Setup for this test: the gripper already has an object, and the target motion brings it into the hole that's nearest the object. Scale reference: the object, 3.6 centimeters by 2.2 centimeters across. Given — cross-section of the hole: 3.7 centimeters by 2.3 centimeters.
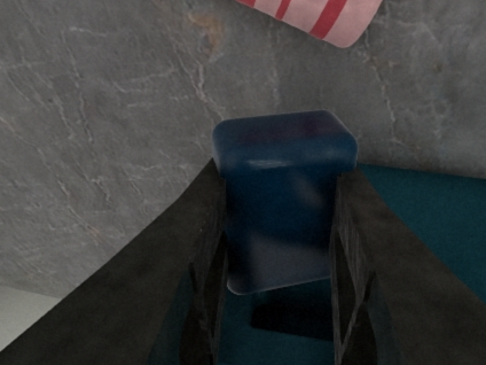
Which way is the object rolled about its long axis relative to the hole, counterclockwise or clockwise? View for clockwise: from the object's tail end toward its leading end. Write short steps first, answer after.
Across its leading end, its midline runs from [226, 276] to [327, 257]
Matched to the hole, that would run from [227, 259] to [331, 273]
So it's rolled about 25° counterclockwise
Answer: Counterclockwise

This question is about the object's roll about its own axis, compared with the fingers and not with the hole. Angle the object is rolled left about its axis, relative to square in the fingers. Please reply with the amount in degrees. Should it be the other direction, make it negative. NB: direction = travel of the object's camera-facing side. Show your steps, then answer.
Across its leading end, its midline runs from [226, 276] to [327, 257]
Square in the fingers, that would run from [226, 264] to [331, 268]
So it's rolled about 18° right
Answer: -18

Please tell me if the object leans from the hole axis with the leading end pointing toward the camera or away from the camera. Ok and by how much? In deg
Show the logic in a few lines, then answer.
Leading end at [278, 266]
30 mm back along its center line: [281, 188]
If it were straight, that would be at [281, 207]
The difference has a component of 20.8 px away from the camera
At about 2.86 px/mm, that's 20.8 / 2.86 = 7.3 mm
Its tail end leans asin(7.3 / 30) = 14° that way, so its leading end points toward the camera
Answer: Toward, 14°

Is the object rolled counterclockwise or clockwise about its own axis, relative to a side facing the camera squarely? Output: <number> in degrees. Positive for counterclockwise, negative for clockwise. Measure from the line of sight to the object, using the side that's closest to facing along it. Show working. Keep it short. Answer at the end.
Across its leading end, its midline runs from [226, 276] to [327, 257]
Square to the camera, that would run from [226, 264] to [331, 269]
So it's rolled about 18° counterclockwise
Answer: 18

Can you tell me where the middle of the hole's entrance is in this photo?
[300, 301]

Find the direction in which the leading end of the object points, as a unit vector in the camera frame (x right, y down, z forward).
[-0.01, 0.86, 0.51]

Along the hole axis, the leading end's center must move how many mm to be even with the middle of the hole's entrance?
17.3 mm

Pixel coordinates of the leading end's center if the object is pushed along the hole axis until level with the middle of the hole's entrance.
[277, 293]

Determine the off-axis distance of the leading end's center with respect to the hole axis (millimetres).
8.2 mm
